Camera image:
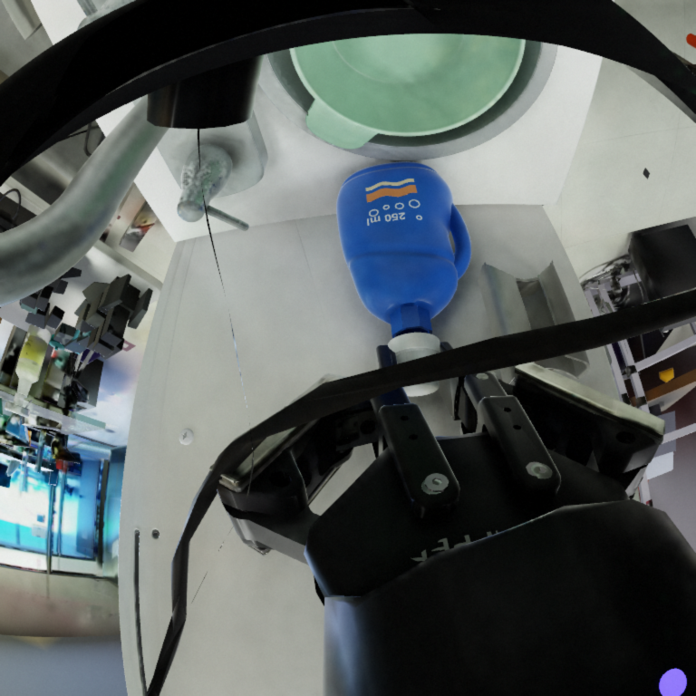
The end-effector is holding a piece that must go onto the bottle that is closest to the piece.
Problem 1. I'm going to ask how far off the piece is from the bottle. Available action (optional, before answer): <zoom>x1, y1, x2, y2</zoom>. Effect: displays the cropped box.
<zoom>360, 290, 470, 400</zoom>
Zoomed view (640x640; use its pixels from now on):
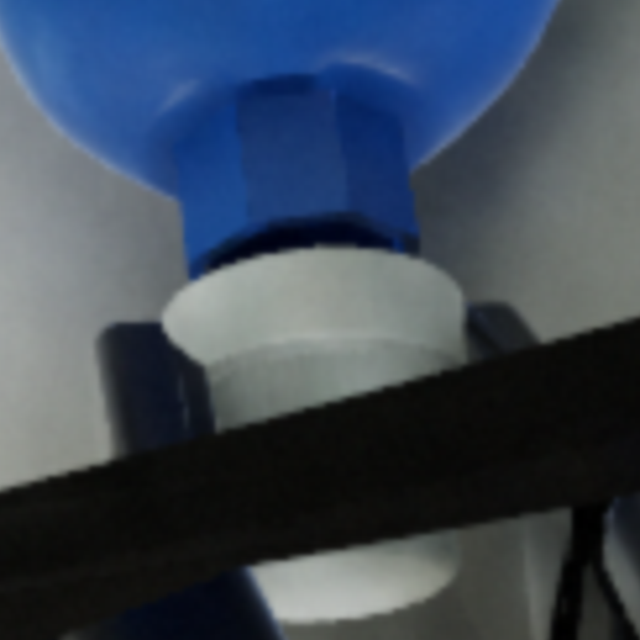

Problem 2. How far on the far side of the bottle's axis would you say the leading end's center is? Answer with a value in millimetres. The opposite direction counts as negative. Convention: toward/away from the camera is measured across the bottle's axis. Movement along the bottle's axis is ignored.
+4.0

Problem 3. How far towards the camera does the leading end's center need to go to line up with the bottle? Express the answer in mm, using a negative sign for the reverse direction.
+4.0

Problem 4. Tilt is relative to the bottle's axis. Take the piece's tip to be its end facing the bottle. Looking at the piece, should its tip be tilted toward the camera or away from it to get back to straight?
away

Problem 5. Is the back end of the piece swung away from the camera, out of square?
Yes
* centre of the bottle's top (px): (304, 273)
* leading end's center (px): (311, 311)
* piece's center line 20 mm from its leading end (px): (337, 545)
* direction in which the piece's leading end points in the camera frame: [-0.03, -0.91, 0.41]
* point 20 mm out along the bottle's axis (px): (334, 504)
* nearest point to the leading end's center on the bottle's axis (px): (306, 289)
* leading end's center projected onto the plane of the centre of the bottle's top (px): (309, 295)
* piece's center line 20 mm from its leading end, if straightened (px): (340, 540)
